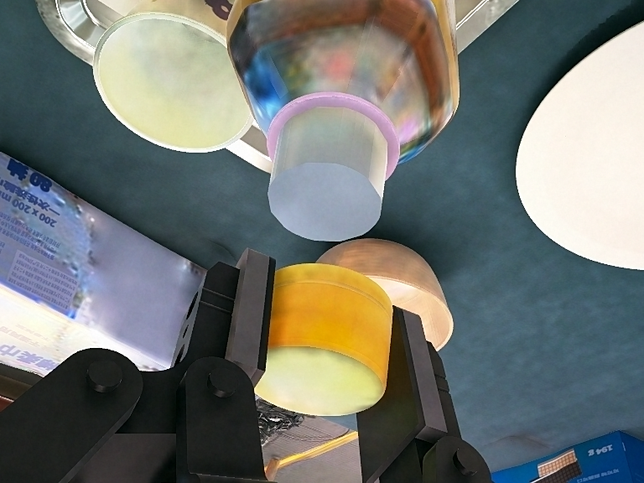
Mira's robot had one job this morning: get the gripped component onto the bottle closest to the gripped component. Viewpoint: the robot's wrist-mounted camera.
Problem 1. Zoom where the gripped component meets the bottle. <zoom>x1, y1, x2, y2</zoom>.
<zoom>130, 110, 470, 450</zoom>
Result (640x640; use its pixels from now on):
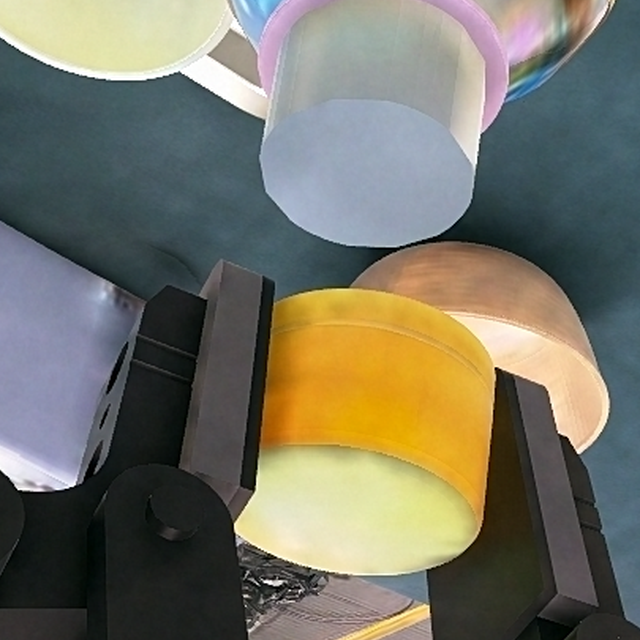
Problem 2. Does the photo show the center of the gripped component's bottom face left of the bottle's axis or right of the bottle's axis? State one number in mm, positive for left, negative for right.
-3
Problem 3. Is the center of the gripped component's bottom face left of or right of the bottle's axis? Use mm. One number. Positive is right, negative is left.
3
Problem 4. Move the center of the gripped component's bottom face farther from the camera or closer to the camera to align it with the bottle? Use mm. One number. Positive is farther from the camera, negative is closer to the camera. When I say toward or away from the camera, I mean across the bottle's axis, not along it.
-15
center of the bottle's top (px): x=366, y=178
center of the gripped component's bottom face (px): x=366, y=367
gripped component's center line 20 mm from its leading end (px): x=344, y=511
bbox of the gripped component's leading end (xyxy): [239, 286, 495, 435]
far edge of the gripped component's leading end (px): x=356, y=433
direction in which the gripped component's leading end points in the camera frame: [0.13, -0.76, 0.64]
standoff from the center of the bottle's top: 18 mm
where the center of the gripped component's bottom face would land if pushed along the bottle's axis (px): x=380, y=257
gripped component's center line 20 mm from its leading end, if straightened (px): x=347, y=512
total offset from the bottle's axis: 15 mm
